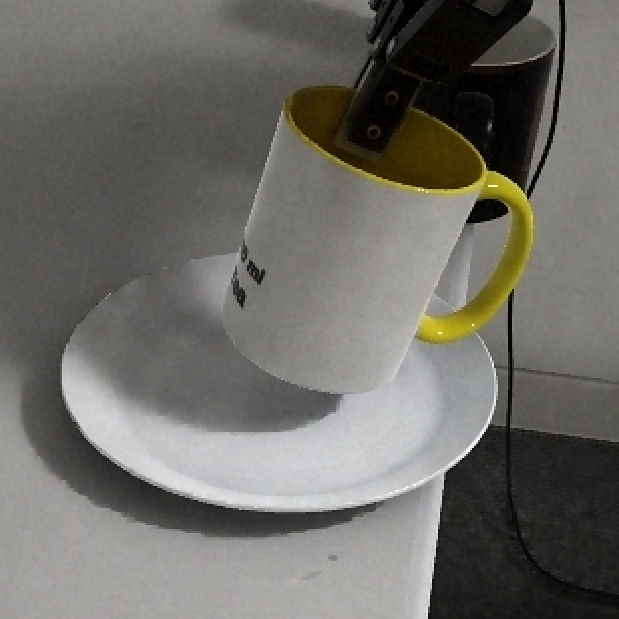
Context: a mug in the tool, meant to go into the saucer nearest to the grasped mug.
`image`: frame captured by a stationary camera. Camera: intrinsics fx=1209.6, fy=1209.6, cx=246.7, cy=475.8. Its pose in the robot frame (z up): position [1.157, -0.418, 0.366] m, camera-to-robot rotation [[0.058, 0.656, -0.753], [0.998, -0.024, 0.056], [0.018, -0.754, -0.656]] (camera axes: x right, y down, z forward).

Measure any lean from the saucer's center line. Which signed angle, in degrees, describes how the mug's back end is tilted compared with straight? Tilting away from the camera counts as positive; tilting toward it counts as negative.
+2°
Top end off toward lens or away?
away
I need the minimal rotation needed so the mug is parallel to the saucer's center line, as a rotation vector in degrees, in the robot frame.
[15, 0, 0]
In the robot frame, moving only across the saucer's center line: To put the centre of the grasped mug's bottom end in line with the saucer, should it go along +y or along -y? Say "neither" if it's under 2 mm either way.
-y
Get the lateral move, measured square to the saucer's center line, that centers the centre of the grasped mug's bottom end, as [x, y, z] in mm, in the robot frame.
[-1.8, -12.1, 0.0]
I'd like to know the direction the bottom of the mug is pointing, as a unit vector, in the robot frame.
[0.01, -0.26, -0.97]
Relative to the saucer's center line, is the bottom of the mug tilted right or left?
left
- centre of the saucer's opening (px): (280, 363)
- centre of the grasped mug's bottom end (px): (309, 338)
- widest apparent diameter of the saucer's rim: 424 px
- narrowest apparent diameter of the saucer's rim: 249 px
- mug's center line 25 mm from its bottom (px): (328, 289)
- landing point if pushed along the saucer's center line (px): (308, 364)
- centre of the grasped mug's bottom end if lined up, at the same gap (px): (281, 336)
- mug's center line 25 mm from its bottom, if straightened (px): (312, 288)
